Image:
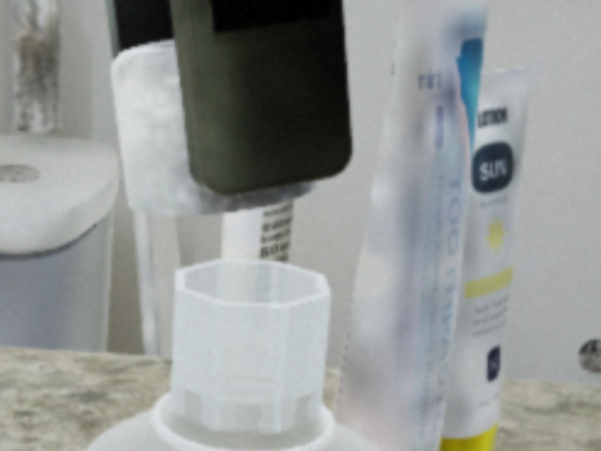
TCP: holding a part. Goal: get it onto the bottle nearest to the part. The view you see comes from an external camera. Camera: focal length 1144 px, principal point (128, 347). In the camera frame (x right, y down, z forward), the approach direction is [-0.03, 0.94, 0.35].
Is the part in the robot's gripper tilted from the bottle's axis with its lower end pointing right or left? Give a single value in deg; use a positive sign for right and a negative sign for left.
+9

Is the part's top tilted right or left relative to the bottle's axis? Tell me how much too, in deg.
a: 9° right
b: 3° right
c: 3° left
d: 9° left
d

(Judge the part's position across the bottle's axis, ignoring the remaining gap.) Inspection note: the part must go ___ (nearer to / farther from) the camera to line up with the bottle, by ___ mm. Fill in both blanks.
Nearer to, 11.5 mm

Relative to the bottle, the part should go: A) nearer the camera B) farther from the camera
A

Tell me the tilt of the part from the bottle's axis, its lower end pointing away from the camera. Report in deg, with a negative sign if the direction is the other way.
-1

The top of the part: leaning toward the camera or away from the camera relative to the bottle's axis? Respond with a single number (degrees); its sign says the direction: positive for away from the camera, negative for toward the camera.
+1
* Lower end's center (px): (223, 192)
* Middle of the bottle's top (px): (251, 280)
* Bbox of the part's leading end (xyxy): [128, 171, 319, 215]
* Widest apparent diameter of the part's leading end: 192 px
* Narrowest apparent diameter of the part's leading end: 39 px
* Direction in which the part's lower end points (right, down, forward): [0.13, 0.94, 0.32]
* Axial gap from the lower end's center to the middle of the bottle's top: 10.1 mm
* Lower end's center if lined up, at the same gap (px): (256, 211)
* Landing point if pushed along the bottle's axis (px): (219, 257)
